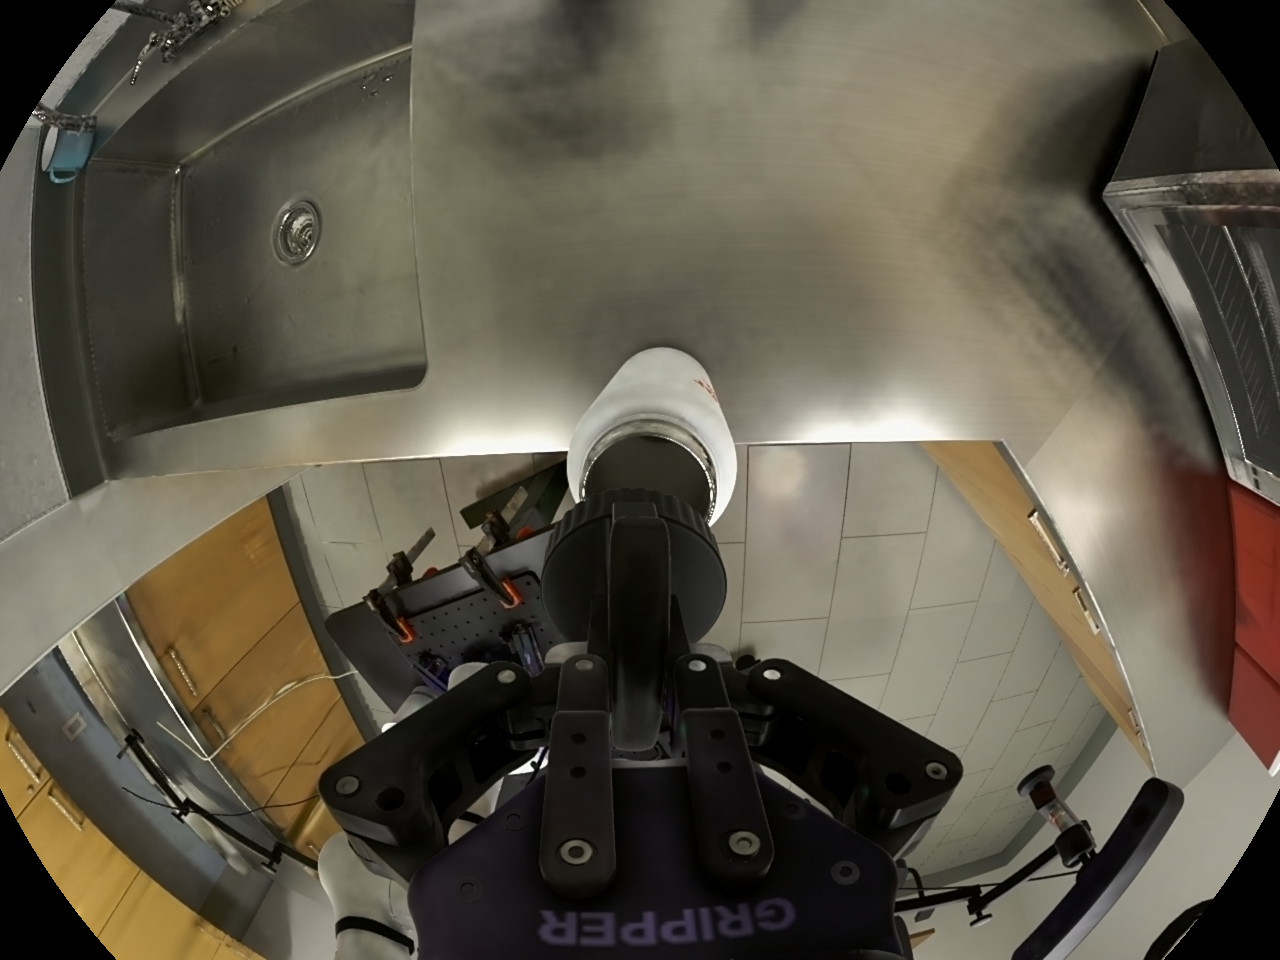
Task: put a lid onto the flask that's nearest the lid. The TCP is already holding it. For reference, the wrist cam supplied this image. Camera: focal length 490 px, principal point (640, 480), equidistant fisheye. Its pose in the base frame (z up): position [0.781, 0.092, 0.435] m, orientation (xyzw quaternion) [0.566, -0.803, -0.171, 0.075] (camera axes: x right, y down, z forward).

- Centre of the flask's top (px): (646, 497)
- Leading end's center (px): (632, 565)
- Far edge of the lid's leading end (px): (621, 631)
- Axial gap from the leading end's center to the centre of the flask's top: 37 mm
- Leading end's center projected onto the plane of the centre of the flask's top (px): (639, 524)
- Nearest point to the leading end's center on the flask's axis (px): (641, 534)
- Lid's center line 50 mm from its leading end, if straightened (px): (618, 646)
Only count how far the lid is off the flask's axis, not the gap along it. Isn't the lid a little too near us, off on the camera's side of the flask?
No
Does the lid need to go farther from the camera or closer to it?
Closer to the camera, by 14 mm.
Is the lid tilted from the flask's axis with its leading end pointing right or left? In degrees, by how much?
Left, 5.4 degrees
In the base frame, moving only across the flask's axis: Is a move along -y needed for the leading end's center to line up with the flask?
Yes
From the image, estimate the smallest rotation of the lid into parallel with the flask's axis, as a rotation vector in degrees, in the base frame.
[-5, 3, 0]
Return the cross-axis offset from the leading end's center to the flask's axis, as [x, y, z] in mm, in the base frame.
[11.9, -8.3, 0.0]
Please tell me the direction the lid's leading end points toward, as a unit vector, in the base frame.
[0.05, 0.08, -1.00]
